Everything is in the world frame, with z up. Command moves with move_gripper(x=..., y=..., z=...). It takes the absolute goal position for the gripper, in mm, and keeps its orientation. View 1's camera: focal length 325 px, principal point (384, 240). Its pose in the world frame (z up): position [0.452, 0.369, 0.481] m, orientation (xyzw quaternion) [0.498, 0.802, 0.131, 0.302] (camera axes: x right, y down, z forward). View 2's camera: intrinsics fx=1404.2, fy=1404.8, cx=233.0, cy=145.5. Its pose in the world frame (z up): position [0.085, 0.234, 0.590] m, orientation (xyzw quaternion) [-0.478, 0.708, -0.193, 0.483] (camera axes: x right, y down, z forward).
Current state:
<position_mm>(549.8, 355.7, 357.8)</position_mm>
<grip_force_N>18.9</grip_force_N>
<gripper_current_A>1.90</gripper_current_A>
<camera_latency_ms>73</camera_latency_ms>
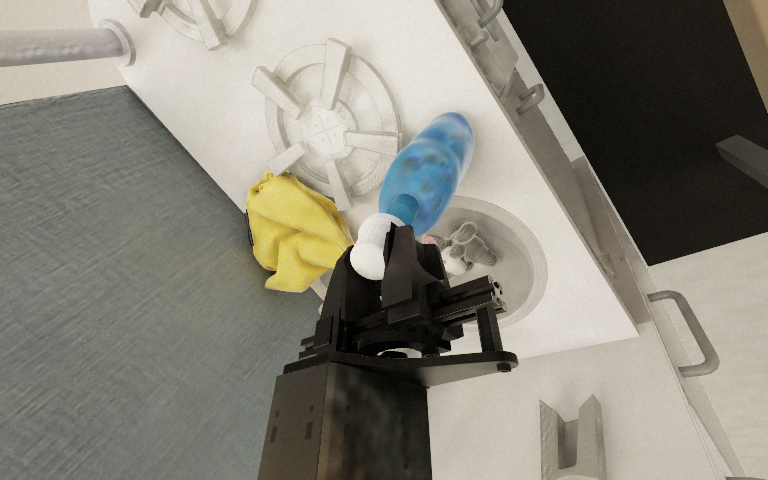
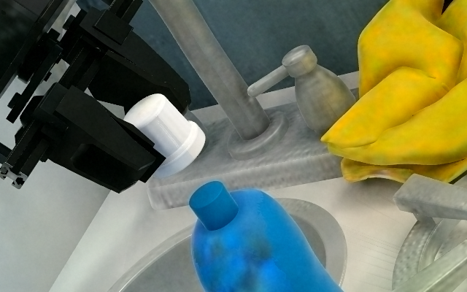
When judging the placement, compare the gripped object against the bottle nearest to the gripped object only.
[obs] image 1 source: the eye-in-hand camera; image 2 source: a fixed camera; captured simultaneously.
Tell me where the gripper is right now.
(549.8, 355.7, 357.8)
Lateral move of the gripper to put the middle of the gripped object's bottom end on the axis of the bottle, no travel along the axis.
move_gripper(x=549.2, y=355.8, z=357.8)
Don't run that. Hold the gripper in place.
move_gripper(x=549.8, y=355.7, z=357.8)
